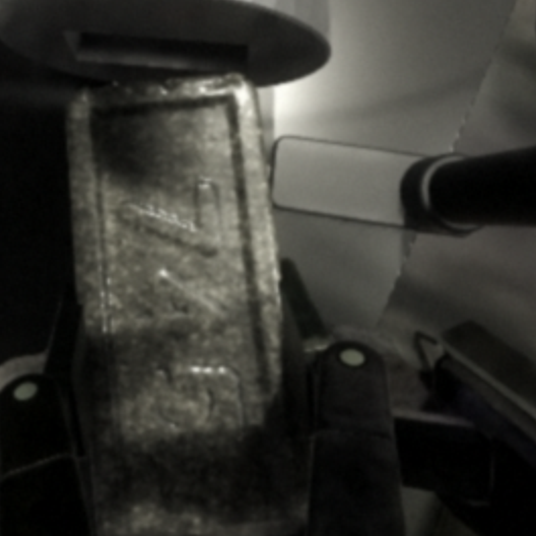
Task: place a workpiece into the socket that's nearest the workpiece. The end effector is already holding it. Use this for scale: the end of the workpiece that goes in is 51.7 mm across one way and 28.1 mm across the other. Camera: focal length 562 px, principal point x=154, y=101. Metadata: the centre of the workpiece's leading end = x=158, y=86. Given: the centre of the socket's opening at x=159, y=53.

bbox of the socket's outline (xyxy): [57, 30, 260, 73]
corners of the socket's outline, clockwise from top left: x=57, y=30, x=260, y=45, x=246, y=73, x=77, y=60
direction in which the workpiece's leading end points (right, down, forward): [-0.10, -0.97, 0.20]
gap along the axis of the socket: 9 mm
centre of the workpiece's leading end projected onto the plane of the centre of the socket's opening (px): x=161, y=55

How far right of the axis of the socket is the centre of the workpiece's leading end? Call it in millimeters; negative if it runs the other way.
+1

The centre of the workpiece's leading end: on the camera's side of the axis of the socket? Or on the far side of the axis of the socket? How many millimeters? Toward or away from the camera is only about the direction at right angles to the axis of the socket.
far side, 2 mm

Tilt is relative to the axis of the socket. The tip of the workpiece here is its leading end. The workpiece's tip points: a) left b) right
a

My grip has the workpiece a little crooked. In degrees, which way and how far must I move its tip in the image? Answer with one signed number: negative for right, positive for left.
-11°
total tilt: 11 degrees
